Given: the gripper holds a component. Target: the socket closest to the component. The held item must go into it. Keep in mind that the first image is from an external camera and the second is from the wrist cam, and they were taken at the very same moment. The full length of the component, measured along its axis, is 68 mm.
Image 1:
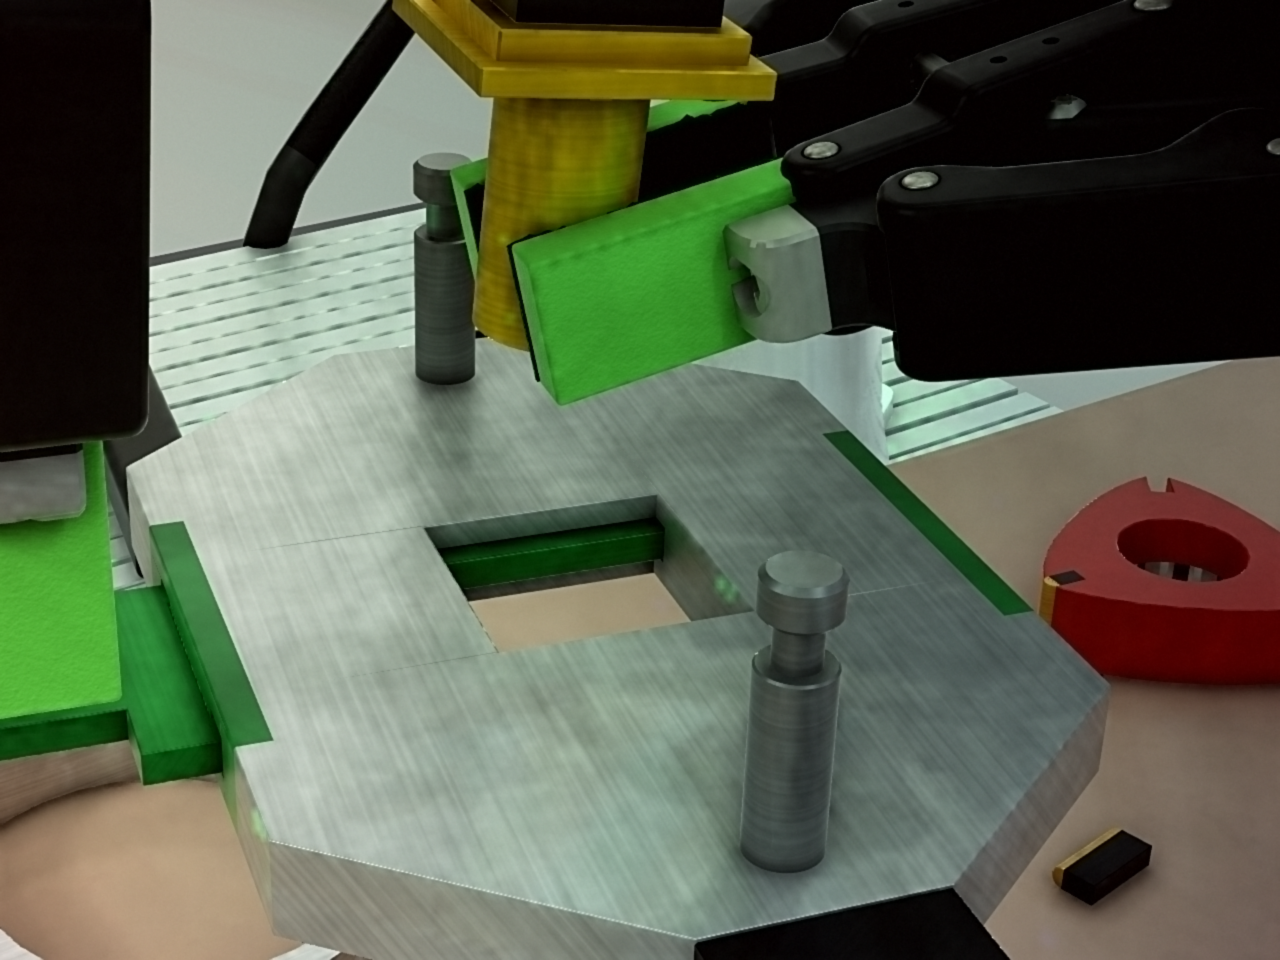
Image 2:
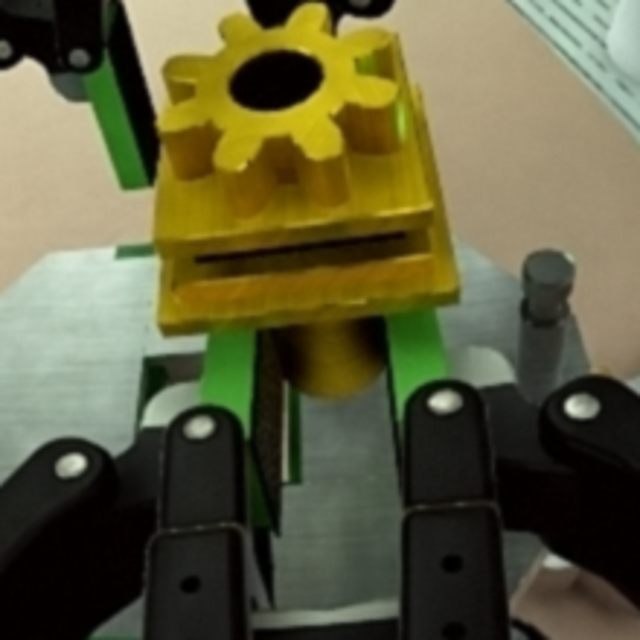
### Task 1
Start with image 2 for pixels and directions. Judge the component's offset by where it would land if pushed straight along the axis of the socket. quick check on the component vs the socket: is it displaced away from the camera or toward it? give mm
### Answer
toward the camera, 9.6 mm
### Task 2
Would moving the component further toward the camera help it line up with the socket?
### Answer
No
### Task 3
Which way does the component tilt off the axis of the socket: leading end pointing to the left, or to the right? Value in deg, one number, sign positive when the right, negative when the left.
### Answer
1
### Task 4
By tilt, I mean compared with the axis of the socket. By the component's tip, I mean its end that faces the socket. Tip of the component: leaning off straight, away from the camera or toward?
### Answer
Away
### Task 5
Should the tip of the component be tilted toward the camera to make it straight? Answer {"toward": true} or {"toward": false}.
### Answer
{"toward": true}
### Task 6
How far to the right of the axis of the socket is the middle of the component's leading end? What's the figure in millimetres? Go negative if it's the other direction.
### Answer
26.4
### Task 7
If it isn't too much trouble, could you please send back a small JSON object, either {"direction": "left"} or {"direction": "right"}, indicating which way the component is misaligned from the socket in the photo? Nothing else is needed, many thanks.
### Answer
{"direction": "right"}
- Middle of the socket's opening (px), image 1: [583, 567]
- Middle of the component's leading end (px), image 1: [546, 326]
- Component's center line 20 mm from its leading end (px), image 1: [561, 197]
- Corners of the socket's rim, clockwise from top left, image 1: [423, 526], [657, 493], [752, 610], [498, 651]
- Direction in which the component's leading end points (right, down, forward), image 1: [-0.12, 0.90, 0.43]
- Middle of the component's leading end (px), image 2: [332, 349]
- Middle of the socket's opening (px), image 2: [216, 416]
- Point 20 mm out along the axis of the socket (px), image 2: [196, 363]
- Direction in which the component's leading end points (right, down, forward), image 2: [0.16, 0.72, 0.68]
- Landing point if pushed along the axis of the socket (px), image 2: [345, 418]
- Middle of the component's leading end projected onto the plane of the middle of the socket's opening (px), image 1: [543, 478]
